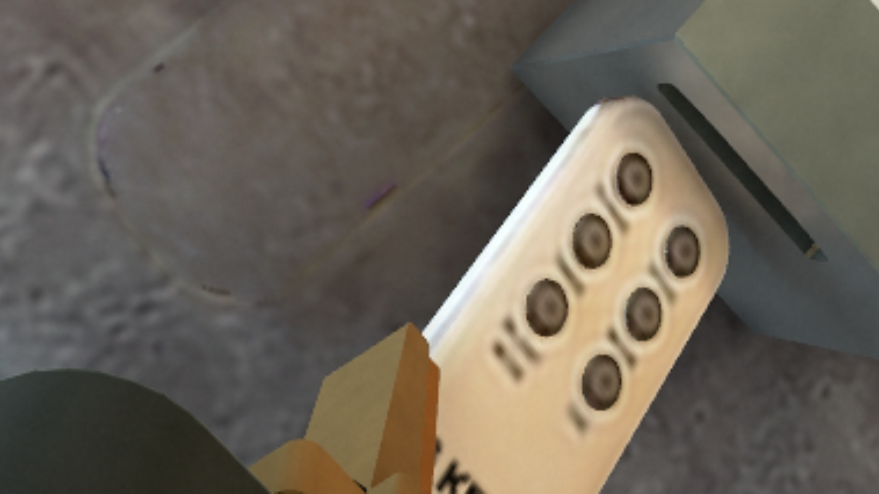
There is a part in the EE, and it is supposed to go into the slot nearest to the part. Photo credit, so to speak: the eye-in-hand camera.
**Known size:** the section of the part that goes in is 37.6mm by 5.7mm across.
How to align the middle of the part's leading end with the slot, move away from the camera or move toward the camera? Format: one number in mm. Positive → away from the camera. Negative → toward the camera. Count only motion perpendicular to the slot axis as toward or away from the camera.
-8.9
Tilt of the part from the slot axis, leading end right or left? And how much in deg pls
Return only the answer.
6.4 degrees left
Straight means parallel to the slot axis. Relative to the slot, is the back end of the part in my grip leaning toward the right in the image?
Yes
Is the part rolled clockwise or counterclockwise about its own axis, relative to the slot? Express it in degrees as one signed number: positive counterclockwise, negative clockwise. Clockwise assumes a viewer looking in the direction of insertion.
-13.3
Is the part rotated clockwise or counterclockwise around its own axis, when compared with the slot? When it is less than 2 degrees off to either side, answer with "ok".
Clockwise
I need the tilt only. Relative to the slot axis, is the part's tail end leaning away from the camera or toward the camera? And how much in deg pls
16.1 degrees toward
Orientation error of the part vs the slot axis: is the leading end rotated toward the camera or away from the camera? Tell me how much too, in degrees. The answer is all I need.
16.1 degrees away
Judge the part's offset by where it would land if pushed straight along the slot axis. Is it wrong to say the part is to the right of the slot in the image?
Yes
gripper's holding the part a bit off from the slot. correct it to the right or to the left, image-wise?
to the right
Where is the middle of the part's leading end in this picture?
(681, 160)
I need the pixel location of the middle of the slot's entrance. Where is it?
(744, 174)
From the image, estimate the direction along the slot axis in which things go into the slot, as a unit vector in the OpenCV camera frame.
[0.65, -0.69, 0.33]
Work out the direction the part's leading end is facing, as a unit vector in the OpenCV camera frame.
[0.50, -0.64, 0.58]
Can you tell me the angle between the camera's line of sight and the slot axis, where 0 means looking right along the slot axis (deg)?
69.1
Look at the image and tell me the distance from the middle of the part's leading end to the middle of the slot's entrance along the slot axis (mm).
1.7
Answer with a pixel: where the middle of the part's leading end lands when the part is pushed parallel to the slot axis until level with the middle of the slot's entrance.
(688, 152)
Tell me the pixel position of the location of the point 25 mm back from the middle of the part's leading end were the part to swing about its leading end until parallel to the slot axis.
(581, 275)
